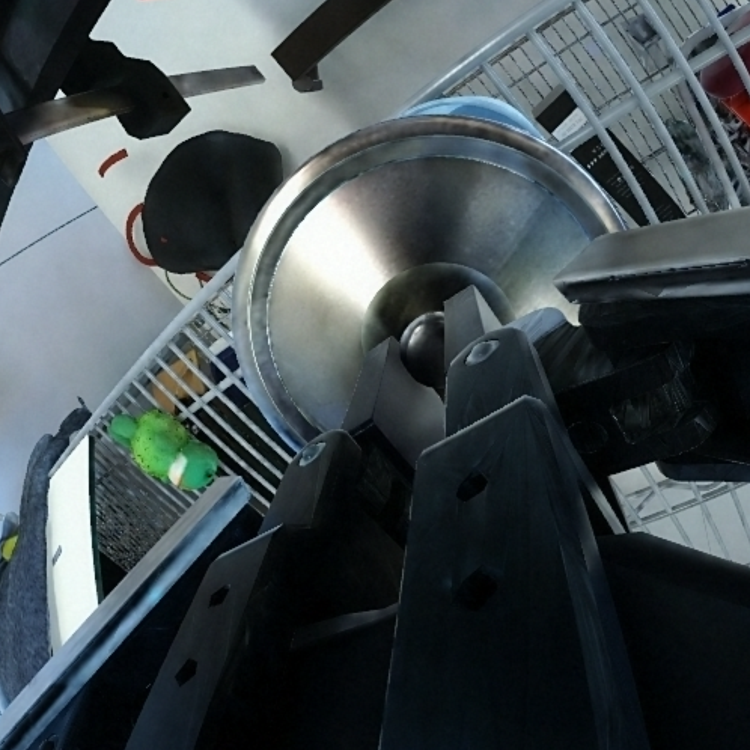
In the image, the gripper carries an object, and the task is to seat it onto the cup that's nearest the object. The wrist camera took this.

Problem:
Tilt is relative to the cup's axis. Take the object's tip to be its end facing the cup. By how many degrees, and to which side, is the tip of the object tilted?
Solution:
7° to the left
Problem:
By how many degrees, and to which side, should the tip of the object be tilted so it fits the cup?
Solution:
7° to the right
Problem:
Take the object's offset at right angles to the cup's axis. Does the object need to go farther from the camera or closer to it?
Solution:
Closer to the camera, by 26.6 mm.
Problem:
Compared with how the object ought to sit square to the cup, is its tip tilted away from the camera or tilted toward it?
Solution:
Away from the camera
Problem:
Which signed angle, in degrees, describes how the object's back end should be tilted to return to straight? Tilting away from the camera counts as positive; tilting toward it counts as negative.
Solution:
+15°
